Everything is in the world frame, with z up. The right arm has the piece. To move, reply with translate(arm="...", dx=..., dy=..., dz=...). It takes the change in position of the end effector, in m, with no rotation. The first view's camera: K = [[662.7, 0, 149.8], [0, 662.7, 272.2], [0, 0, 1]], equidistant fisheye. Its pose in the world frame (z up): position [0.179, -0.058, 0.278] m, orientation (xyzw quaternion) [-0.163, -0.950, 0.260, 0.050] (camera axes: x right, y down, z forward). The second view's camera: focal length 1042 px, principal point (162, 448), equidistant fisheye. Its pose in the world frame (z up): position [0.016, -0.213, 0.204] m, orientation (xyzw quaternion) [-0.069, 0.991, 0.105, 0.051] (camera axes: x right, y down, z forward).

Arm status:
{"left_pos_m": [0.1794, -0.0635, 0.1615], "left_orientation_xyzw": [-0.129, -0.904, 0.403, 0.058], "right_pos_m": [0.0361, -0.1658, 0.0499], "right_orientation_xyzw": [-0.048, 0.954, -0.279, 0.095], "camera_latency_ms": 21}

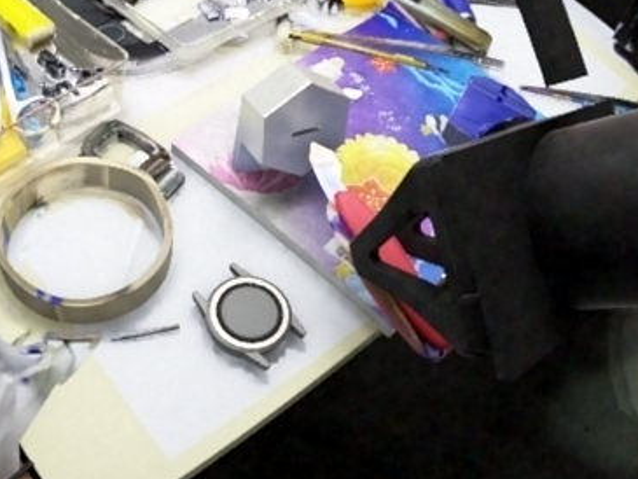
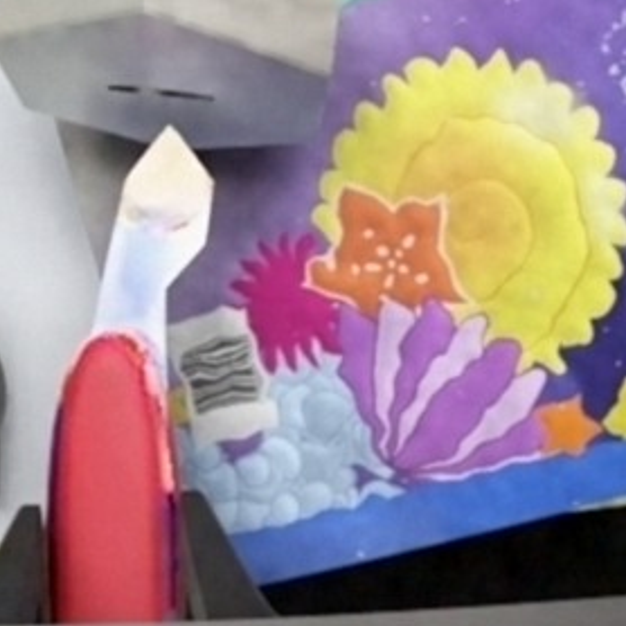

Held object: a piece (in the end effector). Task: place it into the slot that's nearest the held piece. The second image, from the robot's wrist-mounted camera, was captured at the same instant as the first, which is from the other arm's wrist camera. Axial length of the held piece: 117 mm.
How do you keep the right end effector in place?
translate(arm="right", dx=0.0000, dy=0.0000, dz=0.0000)

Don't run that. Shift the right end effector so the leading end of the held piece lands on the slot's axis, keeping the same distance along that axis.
translate(arm="right", dx=0.0016, dy=-0.0012, dz=0.0049)
